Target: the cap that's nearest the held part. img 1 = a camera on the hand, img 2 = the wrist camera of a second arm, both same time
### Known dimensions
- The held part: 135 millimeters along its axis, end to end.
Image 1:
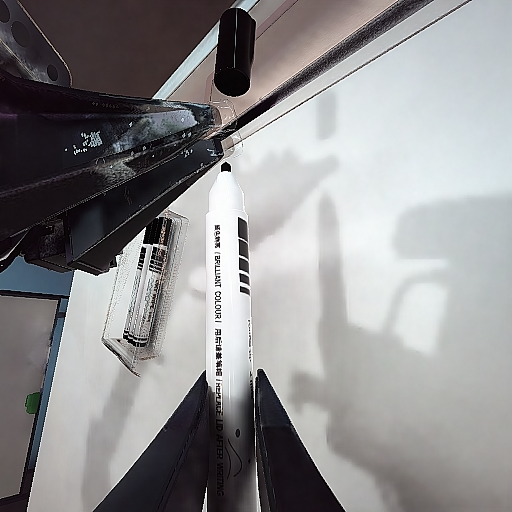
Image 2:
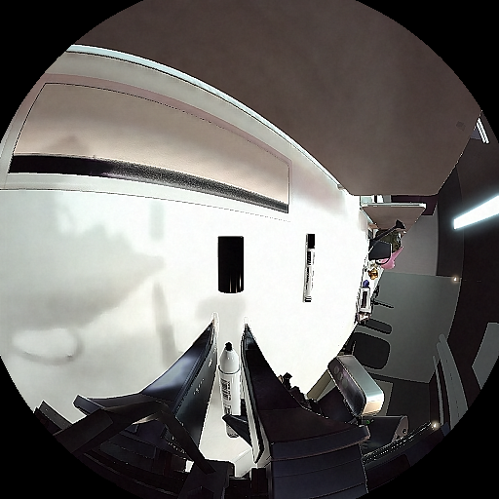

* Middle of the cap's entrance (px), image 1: (232, 83)
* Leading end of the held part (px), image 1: (225, 161)
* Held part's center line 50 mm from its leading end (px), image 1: (228, 288)
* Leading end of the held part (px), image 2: (228, 341)
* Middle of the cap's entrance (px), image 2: (230, 289)
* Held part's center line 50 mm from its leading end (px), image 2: (230, 389)
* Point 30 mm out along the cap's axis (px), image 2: (231, 334)
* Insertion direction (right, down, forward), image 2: [0.01, -1.00, -0.06]
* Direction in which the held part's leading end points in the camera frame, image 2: [0.02, -0.99, -0.14]
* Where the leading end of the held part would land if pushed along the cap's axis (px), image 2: (227, 290)
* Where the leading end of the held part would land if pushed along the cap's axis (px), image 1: (231, 87)

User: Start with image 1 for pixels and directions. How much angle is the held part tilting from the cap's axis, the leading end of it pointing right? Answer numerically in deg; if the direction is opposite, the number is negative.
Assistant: -5.1

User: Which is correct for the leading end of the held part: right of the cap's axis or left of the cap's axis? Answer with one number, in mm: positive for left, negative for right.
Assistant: 0

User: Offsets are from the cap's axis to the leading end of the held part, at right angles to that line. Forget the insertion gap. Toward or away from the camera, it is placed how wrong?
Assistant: Too far away from the camera

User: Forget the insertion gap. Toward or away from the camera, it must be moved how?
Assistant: Toward the camera
